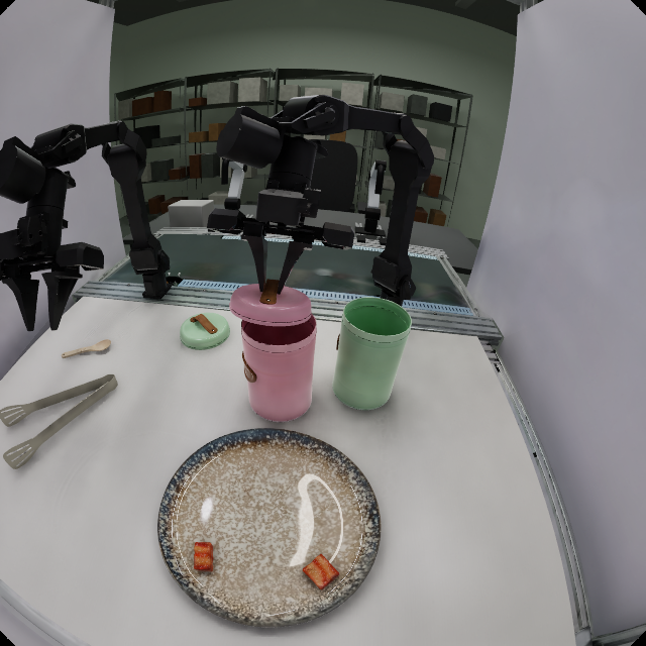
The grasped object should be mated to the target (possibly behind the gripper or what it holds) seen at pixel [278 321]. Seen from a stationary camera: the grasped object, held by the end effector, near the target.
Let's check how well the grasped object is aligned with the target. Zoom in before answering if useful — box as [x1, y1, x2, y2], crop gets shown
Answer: [200, 220, 360, 380]
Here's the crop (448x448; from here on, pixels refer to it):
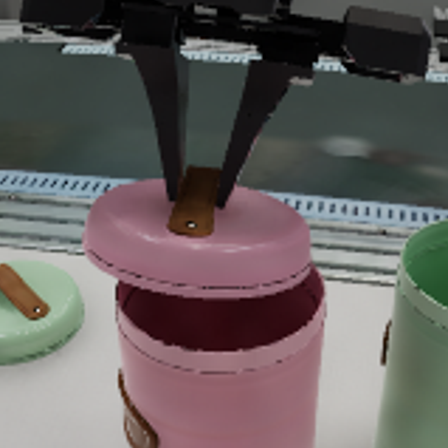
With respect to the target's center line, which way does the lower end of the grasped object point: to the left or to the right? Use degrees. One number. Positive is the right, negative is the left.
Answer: -7
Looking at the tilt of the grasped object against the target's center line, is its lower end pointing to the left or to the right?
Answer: left
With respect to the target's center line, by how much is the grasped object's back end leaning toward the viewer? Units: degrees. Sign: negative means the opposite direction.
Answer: -12
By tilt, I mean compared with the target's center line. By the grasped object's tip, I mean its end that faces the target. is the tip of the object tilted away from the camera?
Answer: no
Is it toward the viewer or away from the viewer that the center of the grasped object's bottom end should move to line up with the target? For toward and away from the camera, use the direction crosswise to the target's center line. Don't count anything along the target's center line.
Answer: toward
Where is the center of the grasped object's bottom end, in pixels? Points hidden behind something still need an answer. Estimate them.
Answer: [196, 250]
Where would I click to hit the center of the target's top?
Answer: [220, 285]
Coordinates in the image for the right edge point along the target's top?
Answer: [325, 283]
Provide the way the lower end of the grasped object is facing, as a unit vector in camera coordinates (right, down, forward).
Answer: [-0.16, 0.91, 0.37]
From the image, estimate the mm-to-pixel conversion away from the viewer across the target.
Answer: 1.2
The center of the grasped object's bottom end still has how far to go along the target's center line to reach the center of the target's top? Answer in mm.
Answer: 15 mm
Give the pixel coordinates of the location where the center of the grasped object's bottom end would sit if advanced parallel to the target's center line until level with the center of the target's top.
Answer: [197, 276]
